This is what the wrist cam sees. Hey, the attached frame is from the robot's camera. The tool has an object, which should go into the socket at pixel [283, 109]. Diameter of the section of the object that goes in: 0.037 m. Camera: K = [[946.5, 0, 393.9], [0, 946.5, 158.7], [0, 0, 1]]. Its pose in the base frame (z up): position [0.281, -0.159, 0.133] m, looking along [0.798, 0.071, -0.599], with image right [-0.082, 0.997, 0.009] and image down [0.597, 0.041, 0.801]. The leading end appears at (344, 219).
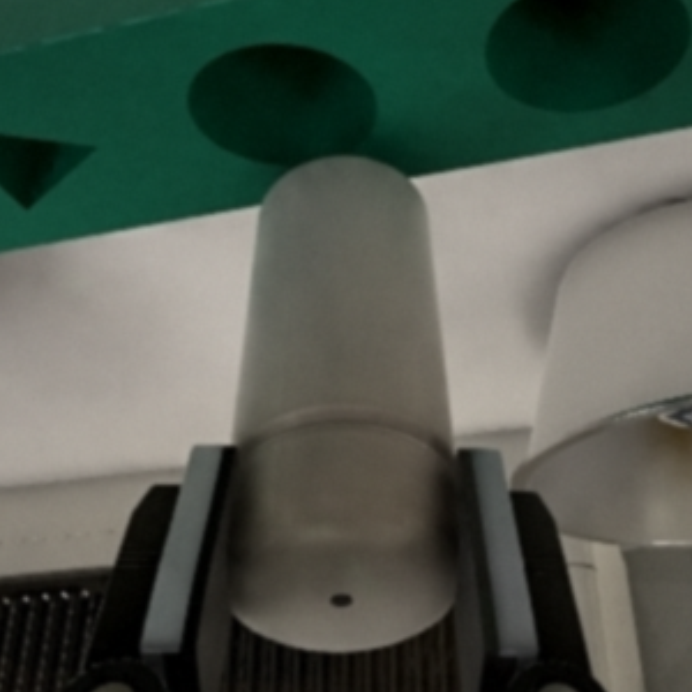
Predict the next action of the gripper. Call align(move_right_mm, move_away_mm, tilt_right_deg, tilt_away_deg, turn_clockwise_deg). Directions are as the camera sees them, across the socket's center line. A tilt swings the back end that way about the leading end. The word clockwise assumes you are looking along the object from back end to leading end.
align(-14.1, -20.6, 0, 18, 0)
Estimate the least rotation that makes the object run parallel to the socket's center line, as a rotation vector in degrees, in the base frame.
[0, 18, 0]
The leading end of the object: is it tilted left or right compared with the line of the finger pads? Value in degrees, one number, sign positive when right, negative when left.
-1
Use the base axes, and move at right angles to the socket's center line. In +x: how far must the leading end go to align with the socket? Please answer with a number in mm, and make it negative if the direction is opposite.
-21
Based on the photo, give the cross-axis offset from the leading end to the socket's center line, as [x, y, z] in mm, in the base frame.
[-20.8, -13.7, 0.0]
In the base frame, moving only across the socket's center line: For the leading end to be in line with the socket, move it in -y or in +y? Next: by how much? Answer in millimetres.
14 mm -y
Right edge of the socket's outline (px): (377, 114)
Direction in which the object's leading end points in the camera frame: [-0.04, -0.58, 0.81]
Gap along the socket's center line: 13 mm
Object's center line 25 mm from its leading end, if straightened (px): (341, 322)
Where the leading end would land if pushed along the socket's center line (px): (345, 170)
